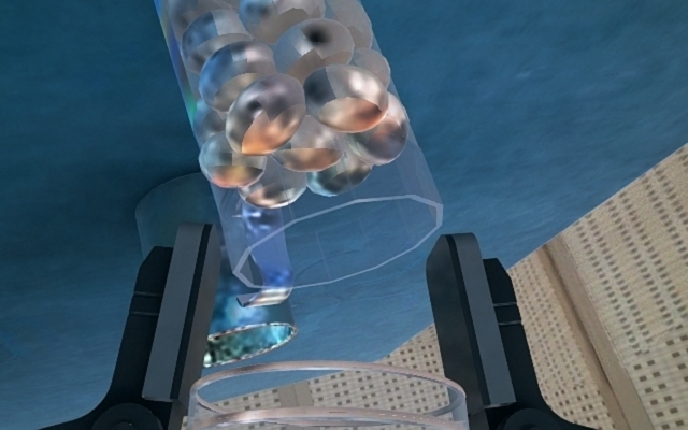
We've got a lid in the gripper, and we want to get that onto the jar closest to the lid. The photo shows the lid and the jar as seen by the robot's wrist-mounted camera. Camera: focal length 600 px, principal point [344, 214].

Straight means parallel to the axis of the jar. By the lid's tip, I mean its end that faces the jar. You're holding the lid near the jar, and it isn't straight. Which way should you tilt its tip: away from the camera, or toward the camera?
toward
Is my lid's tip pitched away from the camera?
Yes.
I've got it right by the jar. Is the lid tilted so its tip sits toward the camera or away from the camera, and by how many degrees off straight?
Tip away from the camera, 7°
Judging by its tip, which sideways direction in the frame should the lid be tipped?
Left
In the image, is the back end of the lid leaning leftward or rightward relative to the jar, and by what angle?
Leftward, 16°
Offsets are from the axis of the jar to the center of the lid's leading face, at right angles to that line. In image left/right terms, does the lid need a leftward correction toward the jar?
No
